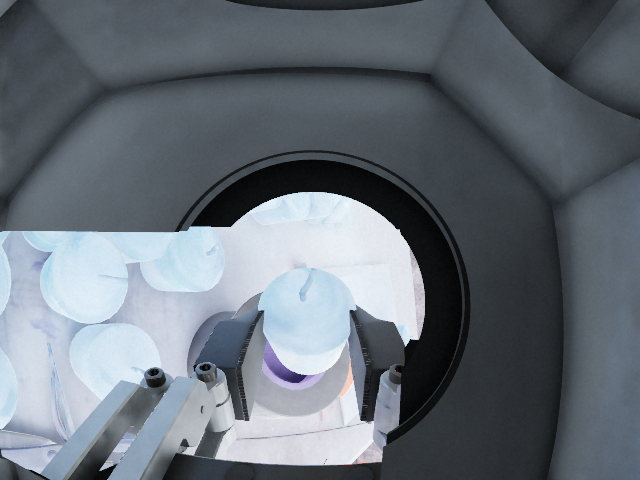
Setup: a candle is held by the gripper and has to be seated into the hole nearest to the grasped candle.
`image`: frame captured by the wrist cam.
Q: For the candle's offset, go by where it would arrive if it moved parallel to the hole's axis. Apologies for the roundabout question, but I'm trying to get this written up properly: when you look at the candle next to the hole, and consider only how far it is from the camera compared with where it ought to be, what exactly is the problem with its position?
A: It's too far from the camera
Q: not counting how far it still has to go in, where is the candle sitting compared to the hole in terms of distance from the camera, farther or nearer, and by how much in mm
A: farther, 1.6 mm
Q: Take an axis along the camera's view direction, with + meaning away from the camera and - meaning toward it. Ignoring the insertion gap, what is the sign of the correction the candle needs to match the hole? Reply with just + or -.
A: -
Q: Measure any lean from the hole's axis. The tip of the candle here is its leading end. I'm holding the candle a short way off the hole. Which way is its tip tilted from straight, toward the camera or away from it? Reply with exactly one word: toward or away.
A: away
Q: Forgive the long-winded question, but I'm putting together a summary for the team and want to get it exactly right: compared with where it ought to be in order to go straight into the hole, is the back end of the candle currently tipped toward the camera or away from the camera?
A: Toward
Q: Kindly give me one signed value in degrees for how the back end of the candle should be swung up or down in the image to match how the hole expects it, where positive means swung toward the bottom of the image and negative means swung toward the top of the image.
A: +17.8°
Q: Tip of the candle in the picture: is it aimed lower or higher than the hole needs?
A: lower
